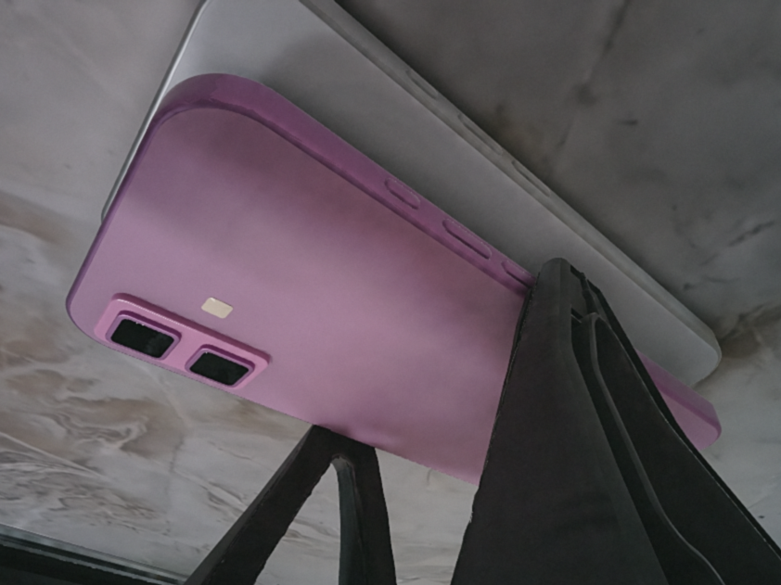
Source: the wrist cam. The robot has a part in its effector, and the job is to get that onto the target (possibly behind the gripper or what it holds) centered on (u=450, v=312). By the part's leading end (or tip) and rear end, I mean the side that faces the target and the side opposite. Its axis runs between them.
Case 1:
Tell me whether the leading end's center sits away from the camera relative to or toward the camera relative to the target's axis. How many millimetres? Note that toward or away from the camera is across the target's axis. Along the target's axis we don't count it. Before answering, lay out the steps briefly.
Leading end at [437, 364], target at [450, 312]
Gap along the axis ≈ 11.1 mm
Pushed straight on, it lands at [436, 329]
Its miss has a component of 16.6 px away from the camera
Scale that way ≈ 2.69 px/mm
Offset = 16.6 / 2.69 = 6.2 mm
Answer: away, 6.2 mm
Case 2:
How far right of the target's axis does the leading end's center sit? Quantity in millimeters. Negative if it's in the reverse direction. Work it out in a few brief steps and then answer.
Leading end at [437, 364], target at [450, 312]
Gap along the axis ≈ 11.1 mm
Pushed straight on, it lands at [436, 329]
Its miss has a component of 13.7 px left
Scale that way ≈ 4.04 px/mm
Offset = 13.7 / 4.04 = 3.4 mm
Answer: -3.4
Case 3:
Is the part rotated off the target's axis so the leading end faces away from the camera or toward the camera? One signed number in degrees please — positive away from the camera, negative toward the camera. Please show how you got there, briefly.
Leading end at [437, 364]
10 mm back along its center line: [437, 400]
If it were straight, that would be at [438, 399]
The difference has a component of 1.4 px away from the camera
At about 2.41 px/mm, that's 1.4 / 2.41 = 0.6 mm
Its rear end leans asin(0.6 / 10) = 3° that way, so its leading end points toward the camera
Answer: -3
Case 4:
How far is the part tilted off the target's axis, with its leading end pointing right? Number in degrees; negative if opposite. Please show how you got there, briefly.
Leading end at [437, 364]
10 mm back along its center line: [437, 400]
If it were straight, that would be at [438, 399]
The difference has a component of 1.1 px left
At about 4.37 px/mm, that's 1.1 / 4.37 = 0.3 mm
Its rear end leans asin(0.3 / 10) = 2° that way, so its leading end points right
Answer: 2
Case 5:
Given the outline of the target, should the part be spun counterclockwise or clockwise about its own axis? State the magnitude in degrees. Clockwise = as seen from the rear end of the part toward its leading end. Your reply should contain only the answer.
0 degrees
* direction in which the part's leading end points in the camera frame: [0.03, -0.82, 0.57]
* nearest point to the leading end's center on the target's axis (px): [451, 348]
